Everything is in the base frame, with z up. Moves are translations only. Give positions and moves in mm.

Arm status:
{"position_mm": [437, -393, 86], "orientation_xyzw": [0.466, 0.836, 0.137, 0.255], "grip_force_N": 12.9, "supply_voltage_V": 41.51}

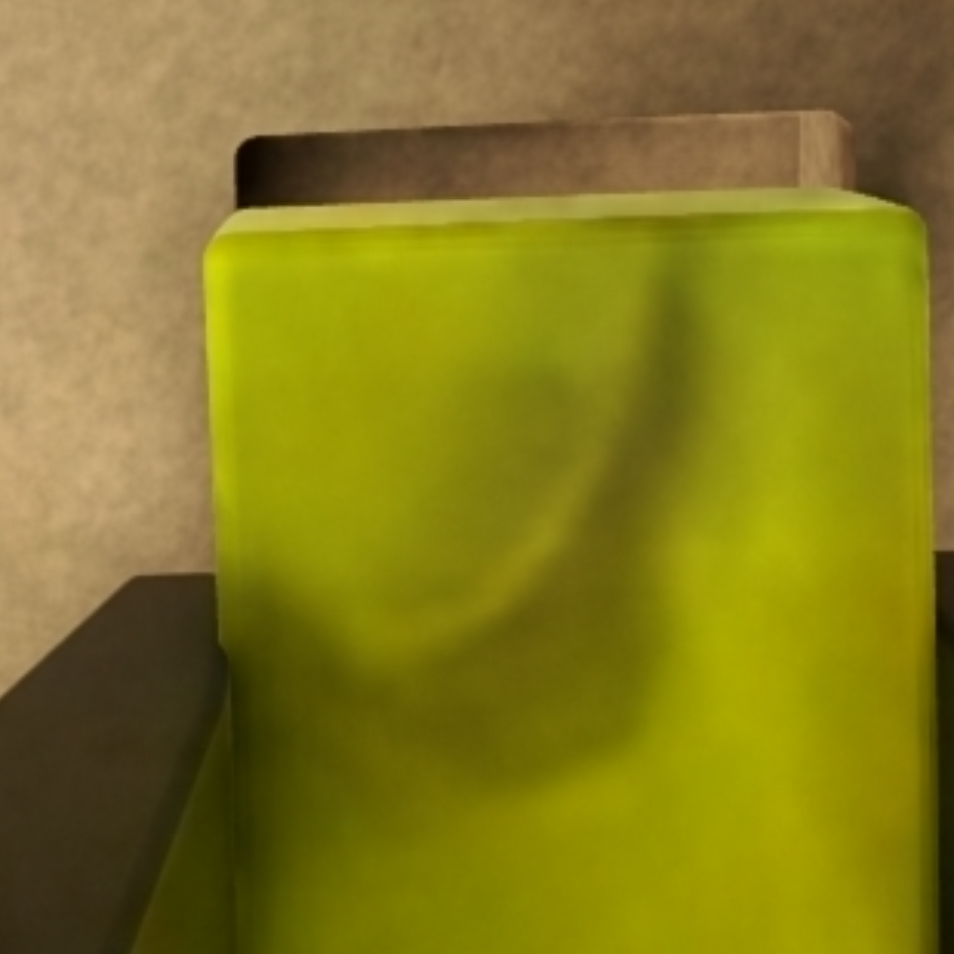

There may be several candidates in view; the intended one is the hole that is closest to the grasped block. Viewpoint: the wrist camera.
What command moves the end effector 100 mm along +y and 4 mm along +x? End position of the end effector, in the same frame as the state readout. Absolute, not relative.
[441, -293, 86]
